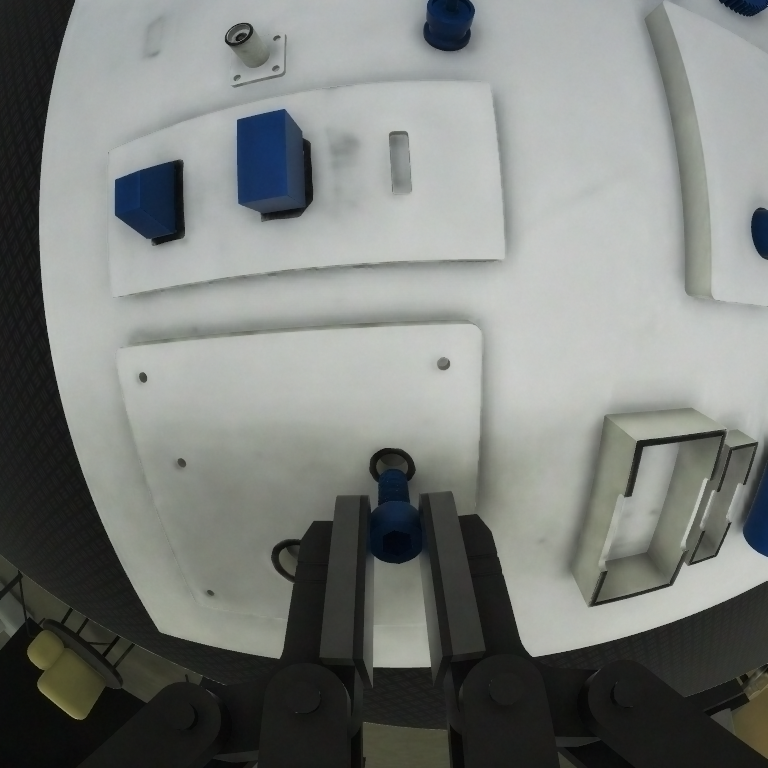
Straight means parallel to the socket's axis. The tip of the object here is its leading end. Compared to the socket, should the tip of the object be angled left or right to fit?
Right.
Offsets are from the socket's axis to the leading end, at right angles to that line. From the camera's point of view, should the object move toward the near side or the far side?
Toward the near side.
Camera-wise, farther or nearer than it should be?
Farther
